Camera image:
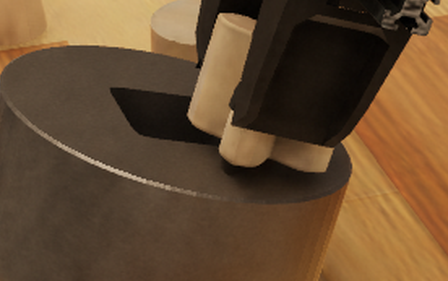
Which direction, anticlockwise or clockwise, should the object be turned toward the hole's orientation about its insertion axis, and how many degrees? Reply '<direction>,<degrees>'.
clockwise,8
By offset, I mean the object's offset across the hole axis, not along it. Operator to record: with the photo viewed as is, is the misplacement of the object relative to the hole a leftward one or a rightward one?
Rightward
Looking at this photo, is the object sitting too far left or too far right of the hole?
It's sitting too far right.
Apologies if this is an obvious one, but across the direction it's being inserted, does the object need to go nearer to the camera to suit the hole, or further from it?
further
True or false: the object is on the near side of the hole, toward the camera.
True
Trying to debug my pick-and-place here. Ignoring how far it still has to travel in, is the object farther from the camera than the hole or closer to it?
Closer
